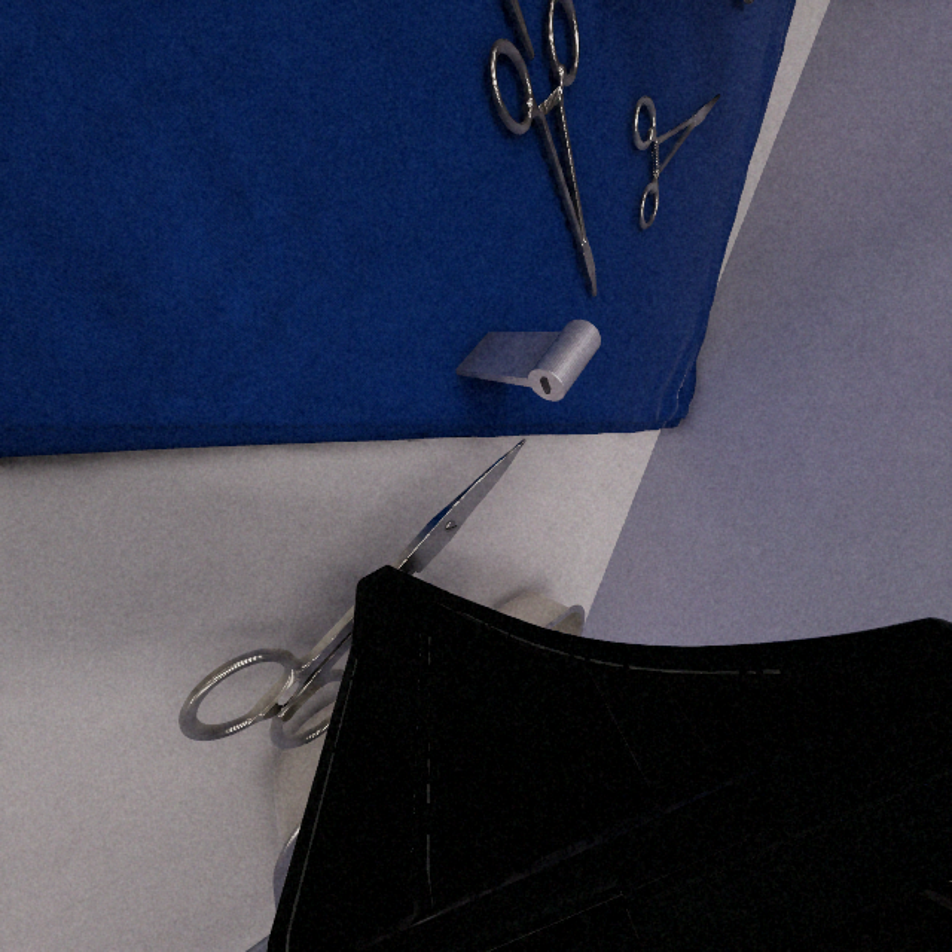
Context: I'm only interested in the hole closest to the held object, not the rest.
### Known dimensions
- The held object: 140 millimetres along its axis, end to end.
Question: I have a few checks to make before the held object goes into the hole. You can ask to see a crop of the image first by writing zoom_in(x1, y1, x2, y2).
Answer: zoom_in(470, 350, 640, 520)
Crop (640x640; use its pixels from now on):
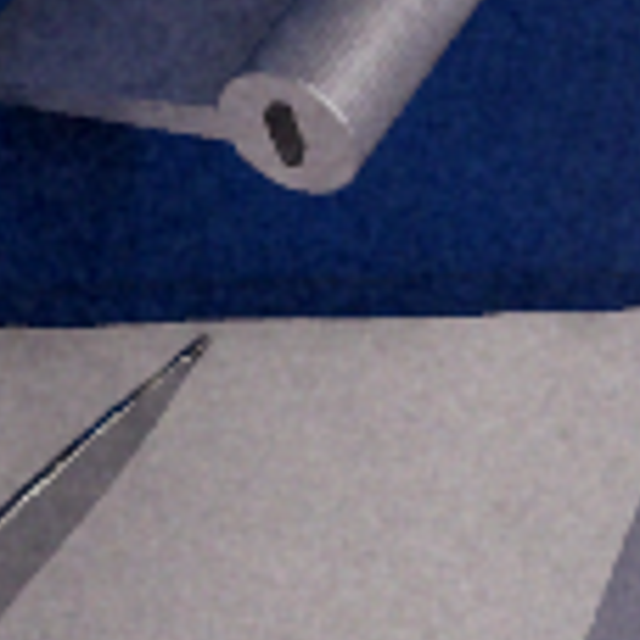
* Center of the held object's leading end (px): (207, 337)
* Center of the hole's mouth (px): (285, 135)
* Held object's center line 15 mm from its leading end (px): (119, 432)
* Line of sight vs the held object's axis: 66 degrees
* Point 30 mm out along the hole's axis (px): (137, 332)
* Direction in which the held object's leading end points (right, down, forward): [0.67, -0.71, 0.24]
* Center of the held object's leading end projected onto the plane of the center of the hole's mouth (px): (317, 186)
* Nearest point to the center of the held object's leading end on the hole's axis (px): (170, 289)
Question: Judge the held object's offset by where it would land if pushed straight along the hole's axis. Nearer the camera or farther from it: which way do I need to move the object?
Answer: Nearer the camera.
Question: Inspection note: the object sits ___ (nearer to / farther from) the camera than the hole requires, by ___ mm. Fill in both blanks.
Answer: Farther from, 4.4 mm
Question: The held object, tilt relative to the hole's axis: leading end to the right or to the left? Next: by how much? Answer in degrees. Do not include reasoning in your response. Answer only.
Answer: 6 degrees right
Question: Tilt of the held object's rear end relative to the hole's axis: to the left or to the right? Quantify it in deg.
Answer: 6 degrees left
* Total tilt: 7 degrees
